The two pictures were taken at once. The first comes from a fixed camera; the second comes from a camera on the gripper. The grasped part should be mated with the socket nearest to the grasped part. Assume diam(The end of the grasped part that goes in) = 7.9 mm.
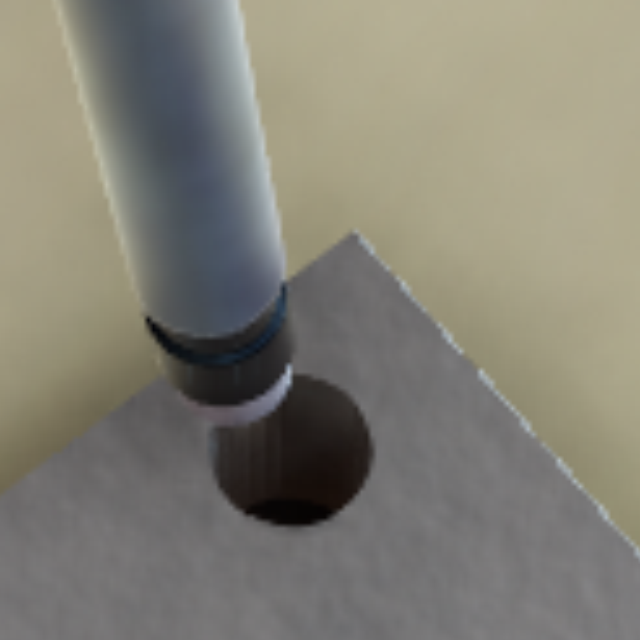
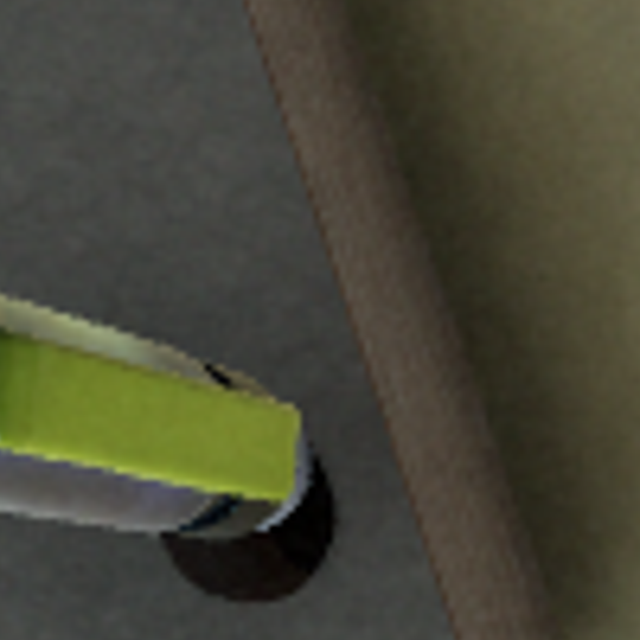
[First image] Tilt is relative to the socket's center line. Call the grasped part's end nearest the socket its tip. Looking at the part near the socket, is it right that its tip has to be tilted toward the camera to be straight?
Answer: Yes
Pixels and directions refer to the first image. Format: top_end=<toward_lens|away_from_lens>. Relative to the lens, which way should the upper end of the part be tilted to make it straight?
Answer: top_end=away_from_lens
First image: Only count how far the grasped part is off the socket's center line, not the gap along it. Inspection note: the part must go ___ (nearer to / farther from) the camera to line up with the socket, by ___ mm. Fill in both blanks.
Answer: Nearer to, 1.3 mm
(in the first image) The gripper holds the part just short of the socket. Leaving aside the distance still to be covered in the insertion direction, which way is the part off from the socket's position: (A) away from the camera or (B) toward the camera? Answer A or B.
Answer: A
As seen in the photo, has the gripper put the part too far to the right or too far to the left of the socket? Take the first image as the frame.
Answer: It has put it too far to the left.
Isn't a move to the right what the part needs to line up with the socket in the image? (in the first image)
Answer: Yes
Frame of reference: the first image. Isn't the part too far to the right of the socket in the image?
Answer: No
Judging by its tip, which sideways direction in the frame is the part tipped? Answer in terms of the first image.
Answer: Right
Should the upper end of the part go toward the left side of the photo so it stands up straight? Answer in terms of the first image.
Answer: No
